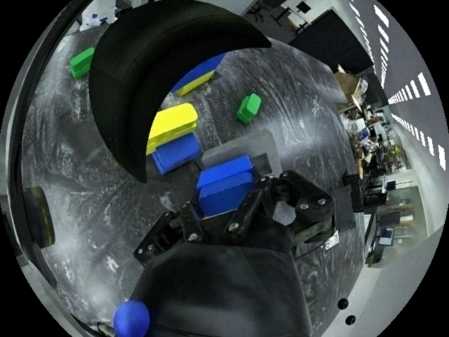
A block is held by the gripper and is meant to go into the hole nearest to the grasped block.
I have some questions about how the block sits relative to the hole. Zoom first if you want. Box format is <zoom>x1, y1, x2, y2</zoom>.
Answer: <zoom>120, 70, 300, 250</zoom>
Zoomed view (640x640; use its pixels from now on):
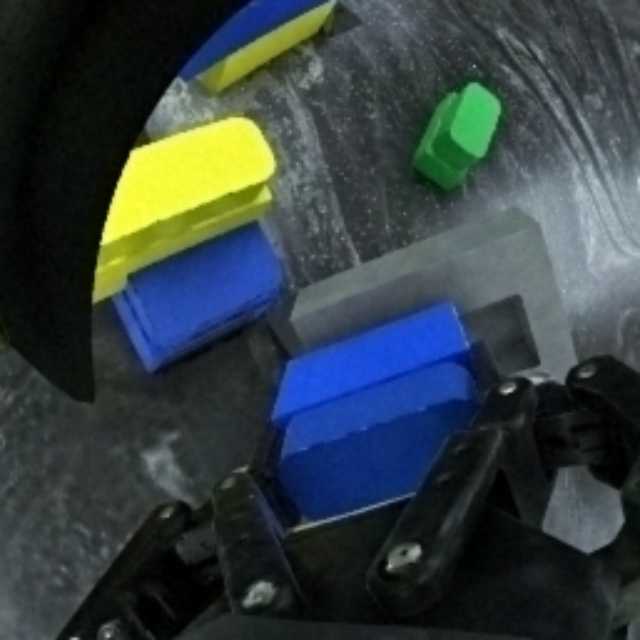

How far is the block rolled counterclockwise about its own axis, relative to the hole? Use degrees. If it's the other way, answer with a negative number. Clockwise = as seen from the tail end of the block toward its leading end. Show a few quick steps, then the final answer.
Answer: Across its leading end, its midline runs from (304,397) to (465,338)
Matched to the hole, that would run from (304,397) to (465,338)
So it's rolled about 0°
Final answer: 0

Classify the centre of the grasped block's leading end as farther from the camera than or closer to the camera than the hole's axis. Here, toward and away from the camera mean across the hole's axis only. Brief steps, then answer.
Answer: Leading end at (383,368), hole at (452,359)
Gap along the axis ≈ 8.7 mm
Pushed straight in, it lands at (382,358)
Its miss has a component of 15.9 px closer to the camera
Scale that way ≈ 2.36 px/mm
Offset = 15.9 / 2.36 = 6.7 mm
Final answer: closer
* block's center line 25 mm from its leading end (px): (384,404)
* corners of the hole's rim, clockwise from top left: (358,353), (519,292), (541,365), (390,420)
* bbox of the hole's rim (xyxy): [358, 292, 541, 420]
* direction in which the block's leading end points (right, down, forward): [0.00, -0.43, 0.90]
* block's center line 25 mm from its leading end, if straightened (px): (385,404)
